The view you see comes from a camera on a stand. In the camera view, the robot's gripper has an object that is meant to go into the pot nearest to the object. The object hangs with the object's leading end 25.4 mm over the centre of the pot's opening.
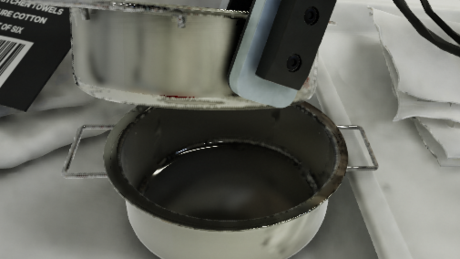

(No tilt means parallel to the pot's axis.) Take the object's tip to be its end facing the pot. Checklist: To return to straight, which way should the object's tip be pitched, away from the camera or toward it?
The tip should be pitched 23° away from the camera.
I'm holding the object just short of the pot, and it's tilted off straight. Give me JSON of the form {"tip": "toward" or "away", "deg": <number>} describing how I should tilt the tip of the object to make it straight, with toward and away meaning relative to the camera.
{"tip": "away", "deg": 23}
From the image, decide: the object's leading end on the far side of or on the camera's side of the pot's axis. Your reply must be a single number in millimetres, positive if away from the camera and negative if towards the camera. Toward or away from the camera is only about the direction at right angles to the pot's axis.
-1.0
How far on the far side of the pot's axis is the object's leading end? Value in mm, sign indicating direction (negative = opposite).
-1.0
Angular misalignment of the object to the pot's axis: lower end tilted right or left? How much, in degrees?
left, 1 degree
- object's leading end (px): x=204, y=92
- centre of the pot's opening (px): x=233, y=142
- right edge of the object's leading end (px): x=308, y=97
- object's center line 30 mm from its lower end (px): x=204, y=14
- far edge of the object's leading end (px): x=206, y=80
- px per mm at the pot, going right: 2.4
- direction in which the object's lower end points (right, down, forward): [-0.08, 0.97, 0.22]
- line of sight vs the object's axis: 82 degrees
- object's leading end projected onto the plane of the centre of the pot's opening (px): x=204, y=143
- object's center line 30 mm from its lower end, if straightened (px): x=202, y=20
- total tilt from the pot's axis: 23 degrees
